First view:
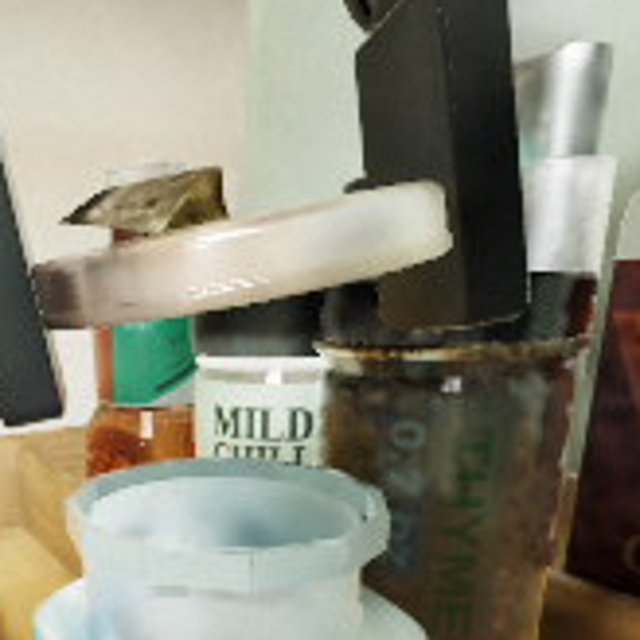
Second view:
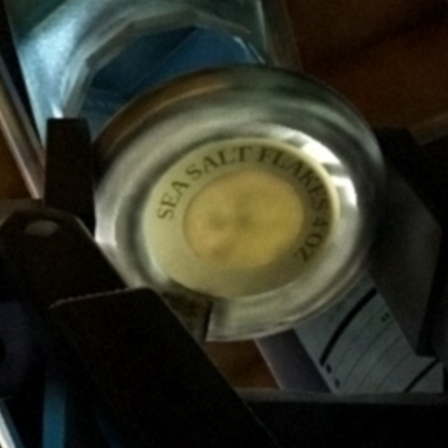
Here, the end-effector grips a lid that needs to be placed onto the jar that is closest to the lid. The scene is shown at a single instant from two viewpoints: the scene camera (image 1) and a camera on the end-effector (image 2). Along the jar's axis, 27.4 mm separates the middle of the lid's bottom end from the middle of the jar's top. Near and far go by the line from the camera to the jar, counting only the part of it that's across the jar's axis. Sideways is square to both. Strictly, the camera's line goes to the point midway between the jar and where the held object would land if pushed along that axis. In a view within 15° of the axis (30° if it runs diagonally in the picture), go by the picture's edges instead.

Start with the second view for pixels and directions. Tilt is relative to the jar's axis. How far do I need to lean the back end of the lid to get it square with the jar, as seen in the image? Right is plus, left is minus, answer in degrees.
9°
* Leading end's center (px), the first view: [225, 287]
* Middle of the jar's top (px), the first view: [221, 494]
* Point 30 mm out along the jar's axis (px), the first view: [221, 266]
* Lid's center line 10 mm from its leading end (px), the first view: [213, 203]
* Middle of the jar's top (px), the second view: [178, 125]
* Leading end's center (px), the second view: [228, 200]
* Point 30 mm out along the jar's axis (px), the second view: [231, 208]
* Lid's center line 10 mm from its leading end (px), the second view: [239, 236]
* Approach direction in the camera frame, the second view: [-0.18, -0.46, 0.87]
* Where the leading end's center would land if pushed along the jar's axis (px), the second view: [180, 125]
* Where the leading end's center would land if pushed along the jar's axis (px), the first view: [224, 494]
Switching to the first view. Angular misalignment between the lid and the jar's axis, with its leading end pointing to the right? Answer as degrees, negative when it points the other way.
8
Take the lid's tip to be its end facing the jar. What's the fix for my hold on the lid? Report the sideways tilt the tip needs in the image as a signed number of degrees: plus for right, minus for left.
-8°
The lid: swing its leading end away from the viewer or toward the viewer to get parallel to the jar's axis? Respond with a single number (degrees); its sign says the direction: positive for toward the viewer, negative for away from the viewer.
4
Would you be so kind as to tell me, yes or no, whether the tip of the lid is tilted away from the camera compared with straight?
Yes
